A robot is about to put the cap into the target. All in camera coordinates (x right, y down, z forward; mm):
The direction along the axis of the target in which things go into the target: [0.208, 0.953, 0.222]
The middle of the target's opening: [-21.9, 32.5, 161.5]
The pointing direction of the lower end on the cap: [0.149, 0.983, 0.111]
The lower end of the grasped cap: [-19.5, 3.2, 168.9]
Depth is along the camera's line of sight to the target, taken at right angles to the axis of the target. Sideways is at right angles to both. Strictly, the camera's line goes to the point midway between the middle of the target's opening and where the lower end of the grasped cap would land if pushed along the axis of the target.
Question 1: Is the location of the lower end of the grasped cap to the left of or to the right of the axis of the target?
right
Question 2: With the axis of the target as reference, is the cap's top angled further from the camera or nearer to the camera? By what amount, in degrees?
further, 6 degrees
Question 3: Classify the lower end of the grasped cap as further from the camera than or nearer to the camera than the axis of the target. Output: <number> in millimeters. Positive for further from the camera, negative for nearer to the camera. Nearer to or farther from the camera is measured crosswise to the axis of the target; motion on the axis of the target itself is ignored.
12.0
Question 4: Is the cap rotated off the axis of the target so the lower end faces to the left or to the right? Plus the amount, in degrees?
left, 5 degrees
